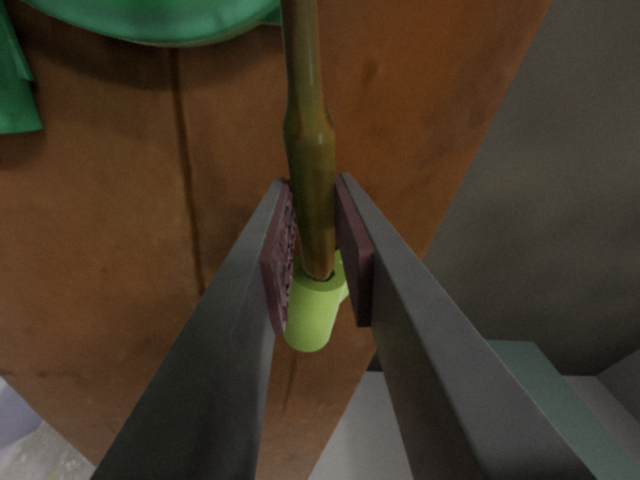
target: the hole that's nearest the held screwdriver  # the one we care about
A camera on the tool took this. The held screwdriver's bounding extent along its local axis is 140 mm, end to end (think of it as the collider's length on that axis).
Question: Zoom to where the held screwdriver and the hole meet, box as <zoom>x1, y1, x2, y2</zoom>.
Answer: <zoom>230, 160, 410, 340</zoom>
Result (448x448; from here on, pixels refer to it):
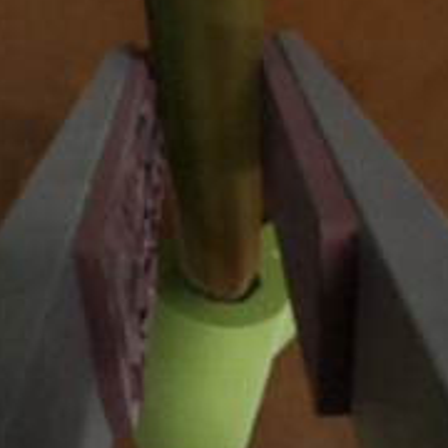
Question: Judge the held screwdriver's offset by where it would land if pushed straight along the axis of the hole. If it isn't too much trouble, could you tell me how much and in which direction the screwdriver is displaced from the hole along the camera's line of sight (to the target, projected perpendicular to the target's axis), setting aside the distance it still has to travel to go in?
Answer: 5 mm toward the camera
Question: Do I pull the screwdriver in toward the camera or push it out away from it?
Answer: Push it out away from the camera, 5 mm.
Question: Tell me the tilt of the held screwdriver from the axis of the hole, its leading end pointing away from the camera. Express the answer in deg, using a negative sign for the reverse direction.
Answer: 10
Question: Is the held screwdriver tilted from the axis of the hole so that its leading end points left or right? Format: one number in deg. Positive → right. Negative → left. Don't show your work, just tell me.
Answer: 10
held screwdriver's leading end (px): (223,286)
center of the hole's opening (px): (221,274)
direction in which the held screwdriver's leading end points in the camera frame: [0.05, 0.72, 0.69]
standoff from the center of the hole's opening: 0.1 cm
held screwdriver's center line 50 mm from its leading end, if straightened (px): (275,45)
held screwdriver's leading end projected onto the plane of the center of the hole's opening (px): (222,290)
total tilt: 14°
